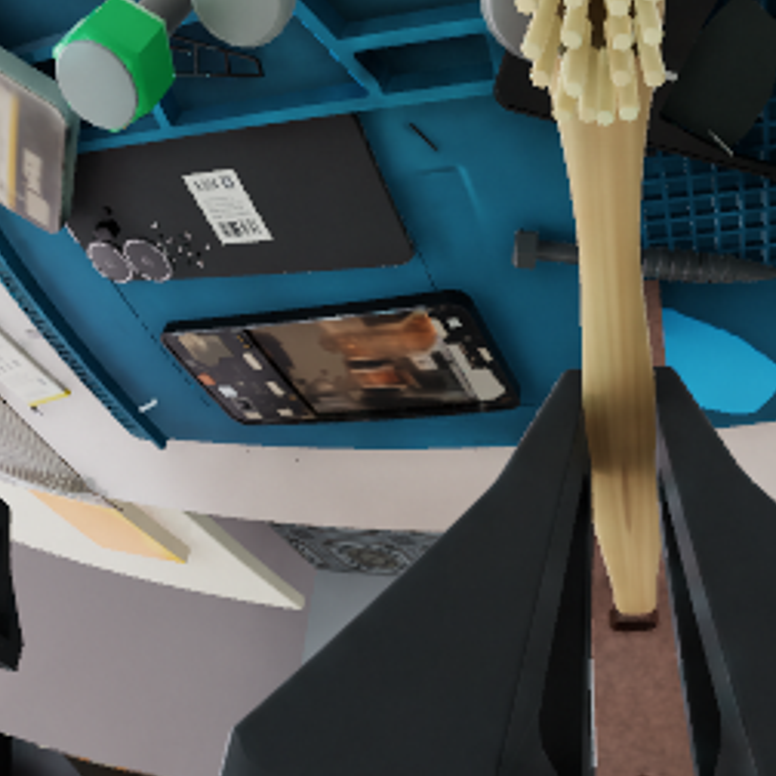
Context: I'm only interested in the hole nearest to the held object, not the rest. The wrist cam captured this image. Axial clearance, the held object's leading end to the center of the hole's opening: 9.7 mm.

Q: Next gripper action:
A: It's lined up and straight, so guide it straight in.
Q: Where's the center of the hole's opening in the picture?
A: (633, 618)
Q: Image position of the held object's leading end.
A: (636, 609)
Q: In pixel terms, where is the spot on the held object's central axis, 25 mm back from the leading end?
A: (634, 580)
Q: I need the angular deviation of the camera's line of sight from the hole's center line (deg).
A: 16 degrees
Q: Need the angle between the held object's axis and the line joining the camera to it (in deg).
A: 17 degrees
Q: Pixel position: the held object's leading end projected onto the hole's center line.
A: (632, 608)
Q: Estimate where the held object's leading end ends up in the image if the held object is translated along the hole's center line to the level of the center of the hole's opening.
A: (637, 619)
